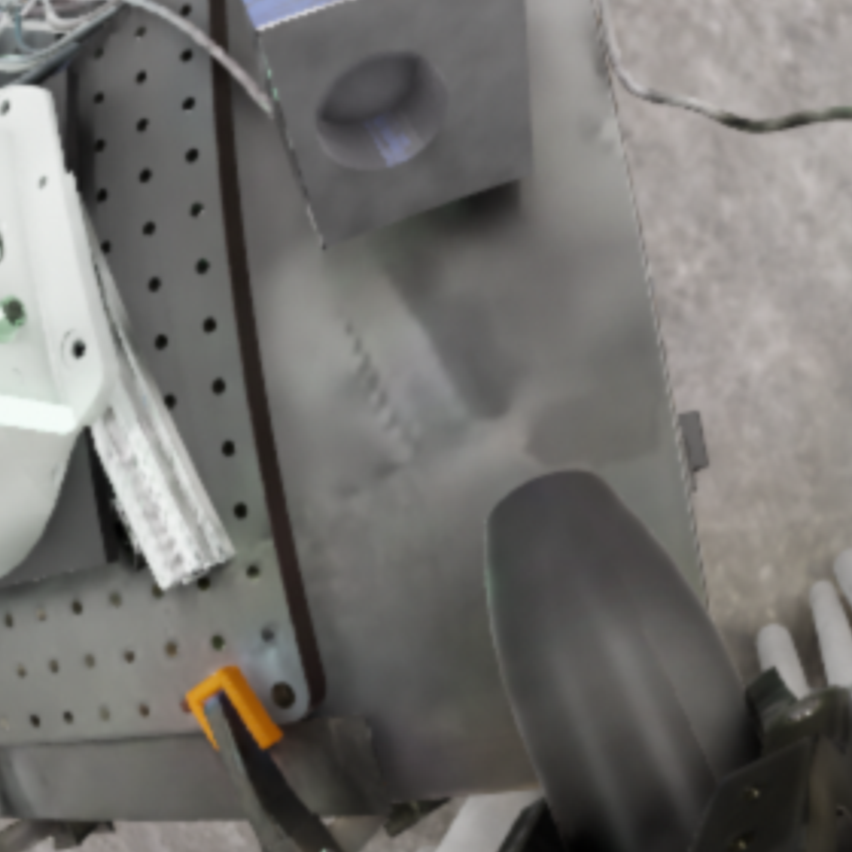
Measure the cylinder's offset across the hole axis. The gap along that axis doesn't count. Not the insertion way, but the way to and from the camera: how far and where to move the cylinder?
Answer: 7.0 mm farther from the camera

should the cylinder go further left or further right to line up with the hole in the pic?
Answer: further right

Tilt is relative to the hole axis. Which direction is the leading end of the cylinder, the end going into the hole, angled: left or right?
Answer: right

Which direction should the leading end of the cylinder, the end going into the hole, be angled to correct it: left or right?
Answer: left
